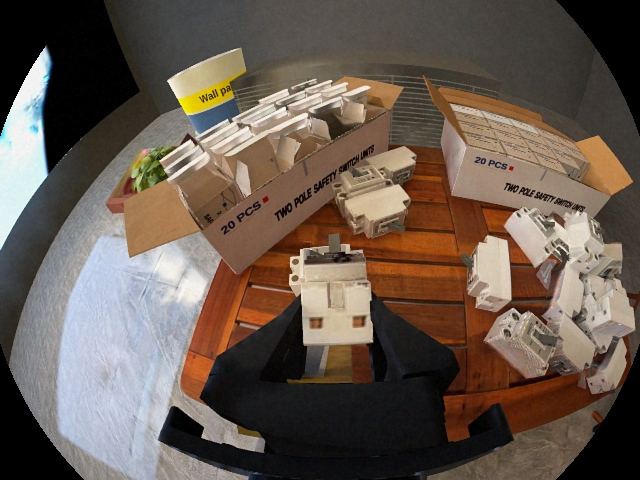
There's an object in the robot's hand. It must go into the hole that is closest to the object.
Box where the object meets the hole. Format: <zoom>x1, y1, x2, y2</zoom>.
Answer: <zoom>260, 130, 540, 410</zoom>
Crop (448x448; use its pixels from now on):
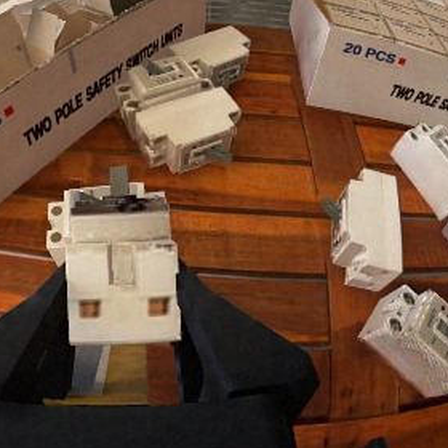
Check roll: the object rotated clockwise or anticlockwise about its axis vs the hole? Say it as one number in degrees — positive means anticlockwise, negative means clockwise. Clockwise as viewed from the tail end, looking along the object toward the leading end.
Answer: 1
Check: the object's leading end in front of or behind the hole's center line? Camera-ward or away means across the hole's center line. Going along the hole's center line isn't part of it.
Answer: In front
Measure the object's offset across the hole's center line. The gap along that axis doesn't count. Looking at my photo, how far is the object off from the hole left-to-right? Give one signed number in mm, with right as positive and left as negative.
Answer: +29 mm
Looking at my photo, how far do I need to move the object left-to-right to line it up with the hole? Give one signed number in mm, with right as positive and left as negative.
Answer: -29 mm
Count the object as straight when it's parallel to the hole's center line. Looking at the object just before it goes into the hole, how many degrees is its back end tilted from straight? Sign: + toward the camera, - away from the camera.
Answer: +5°
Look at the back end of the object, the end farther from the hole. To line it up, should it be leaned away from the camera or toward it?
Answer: Away
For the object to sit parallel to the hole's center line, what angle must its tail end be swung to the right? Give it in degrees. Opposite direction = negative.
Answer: 1
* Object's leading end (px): x=126, y=313
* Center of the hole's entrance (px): x=63, y=355
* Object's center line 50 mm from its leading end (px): x=120, y=197
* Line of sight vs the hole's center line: 74 degrees
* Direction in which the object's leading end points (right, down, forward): [0.06, 0.99, -0.11]
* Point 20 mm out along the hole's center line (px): x=61, y=313
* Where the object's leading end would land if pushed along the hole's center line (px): x=128, y=359
